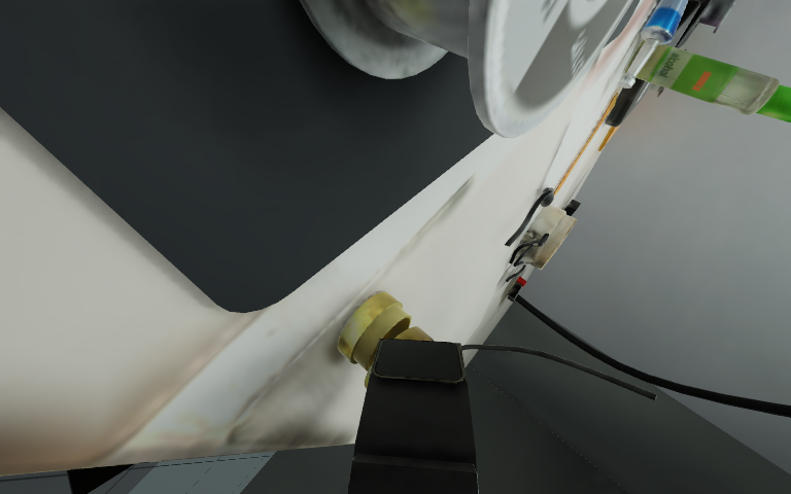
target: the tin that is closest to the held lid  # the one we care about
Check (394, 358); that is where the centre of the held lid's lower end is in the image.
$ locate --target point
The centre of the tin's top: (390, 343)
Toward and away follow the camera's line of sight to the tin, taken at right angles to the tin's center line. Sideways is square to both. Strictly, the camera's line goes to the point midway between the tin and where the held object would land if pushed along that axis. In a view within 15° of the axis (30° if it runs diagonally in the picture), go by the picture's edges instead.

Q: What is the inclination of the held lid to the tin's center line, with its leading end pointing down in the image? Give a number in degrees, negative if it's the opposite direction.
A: -3.5
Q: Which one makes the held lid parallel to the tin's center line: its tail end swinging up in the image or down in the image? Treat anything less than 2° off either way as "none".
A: Up
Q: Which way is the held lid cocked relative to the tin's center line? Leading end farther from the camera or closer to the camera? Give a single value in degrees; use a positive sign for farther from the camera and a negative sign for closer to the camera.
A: 7.3
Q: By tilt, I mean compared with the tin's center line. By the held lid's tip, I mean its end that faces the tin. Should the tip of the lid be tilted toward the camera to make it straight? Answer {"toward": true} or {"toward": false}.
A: {"toward": true}
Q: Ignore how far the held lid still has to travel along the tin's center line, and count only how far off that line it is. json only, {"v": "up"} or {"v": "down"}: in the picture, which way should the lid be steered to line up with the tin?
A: {"v": "up"}
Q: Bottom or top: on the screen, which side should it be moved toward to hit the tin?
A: top
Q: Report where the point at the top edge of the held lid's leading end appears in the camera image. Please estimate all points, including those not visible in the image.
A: (420, 328)
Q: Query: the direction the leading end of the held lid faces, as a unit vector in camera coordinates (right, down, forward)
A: [-0.69, -0.51, 0.52]
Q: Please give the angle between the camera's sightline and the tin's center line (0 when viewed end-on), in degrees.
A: 75.9
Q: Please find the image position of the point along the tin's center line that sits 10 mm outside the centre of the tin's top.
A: (409, 360)
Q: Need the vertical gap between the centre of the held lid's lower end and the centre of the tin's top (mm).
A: 5
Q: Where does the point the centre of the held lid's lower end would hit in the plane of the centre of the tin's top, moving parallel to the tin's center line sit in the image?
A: (385, 349)
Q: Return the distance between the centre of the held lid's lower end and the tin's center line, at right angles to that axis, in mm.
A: 3
